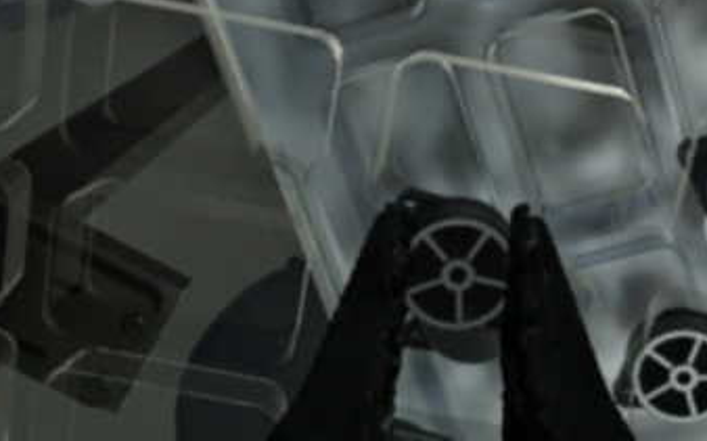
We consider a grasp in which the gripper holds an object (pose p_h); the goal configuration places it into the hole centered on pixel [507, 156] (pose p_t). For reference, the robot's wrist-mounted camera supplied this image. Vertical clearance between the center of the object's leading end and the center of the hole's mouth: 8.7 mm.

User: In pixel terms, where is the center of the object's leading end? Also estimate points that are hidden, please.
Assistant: (456, 256)
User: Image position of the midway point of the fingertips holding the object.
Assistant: (460, 229)
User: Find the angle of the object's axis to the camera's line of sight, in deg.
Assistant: 25 deg
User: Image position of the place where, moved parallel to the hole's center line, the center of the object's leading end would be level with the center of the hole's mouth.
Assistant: (461, 231)
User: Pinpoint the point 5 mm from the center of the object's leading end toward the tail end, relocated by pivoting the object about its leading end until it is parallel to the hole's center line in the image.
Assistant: (454, 271)
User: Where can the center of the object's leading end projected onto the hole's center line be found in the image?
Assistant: (505, 176)
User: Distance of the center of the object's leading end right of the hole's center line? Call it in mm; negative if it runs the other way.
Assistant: -5.7
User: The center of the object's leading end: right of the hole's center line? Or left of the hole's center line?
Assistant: left
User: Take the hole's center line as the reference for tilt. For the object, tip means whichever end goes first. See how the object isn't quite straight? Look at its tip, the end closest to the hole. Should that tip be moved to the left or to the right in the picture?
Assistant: Right
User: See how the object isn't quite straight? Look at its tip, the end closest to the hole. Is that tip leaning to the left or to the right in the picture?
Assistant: Left
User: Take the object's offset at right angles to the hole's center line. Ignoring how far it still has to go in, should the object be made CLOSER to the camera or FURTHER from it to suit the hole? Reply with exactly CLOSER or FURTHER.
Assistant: CLOSER
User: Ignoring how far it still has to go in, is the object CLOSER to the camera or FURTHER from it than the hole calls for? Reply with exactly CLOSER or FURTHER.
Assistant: FURTHER
